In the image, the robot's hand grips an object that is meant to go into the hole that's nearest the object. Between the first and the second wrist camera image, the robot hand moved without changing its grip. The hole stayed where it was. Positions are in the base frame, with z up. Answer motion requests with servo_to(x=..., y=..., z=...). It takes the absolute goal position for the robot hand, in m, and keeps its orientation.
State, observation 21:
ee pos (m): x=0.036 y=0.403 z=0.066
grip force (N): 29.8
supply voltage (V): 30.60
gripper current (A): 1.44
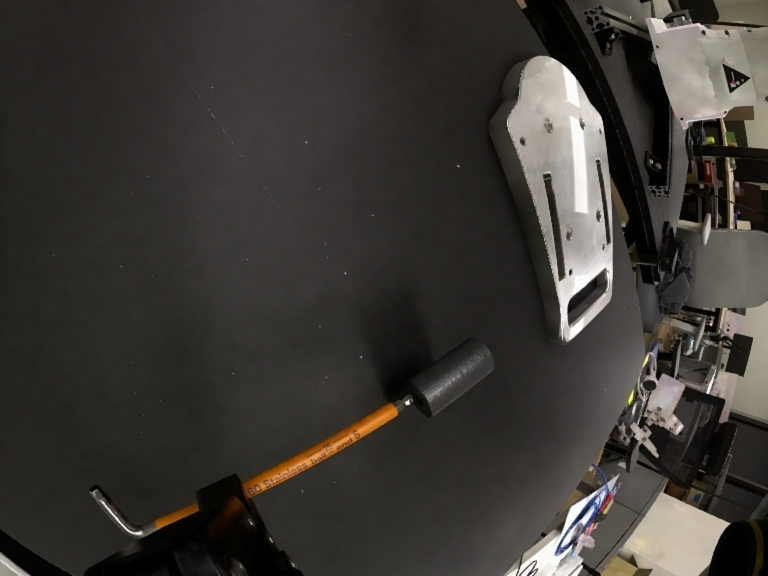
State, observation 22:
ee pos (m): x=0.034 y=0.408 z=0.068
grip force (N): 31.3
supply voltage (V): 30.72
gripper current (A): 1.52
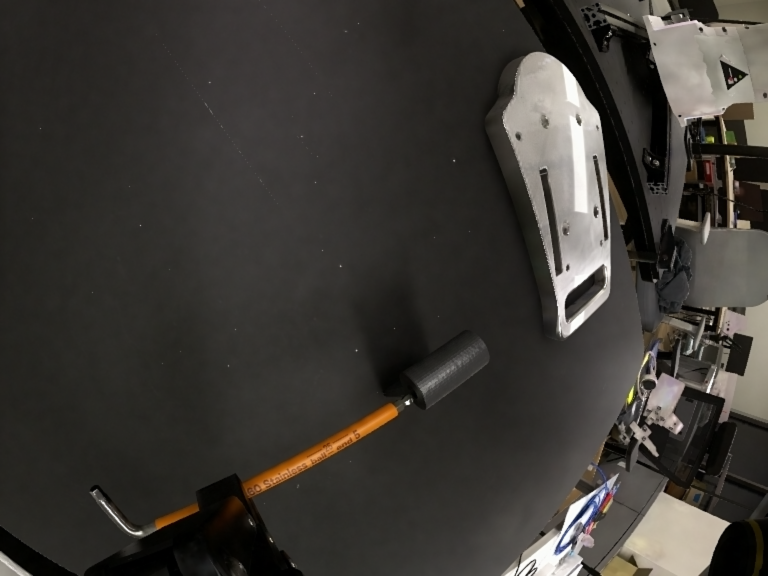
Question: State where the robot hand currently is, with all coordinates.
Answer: x=0.034 y=0.408 z=0.068

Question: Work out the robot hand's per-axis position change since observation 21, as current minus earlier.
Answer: x=-0.002 y=0.005 z=0.002
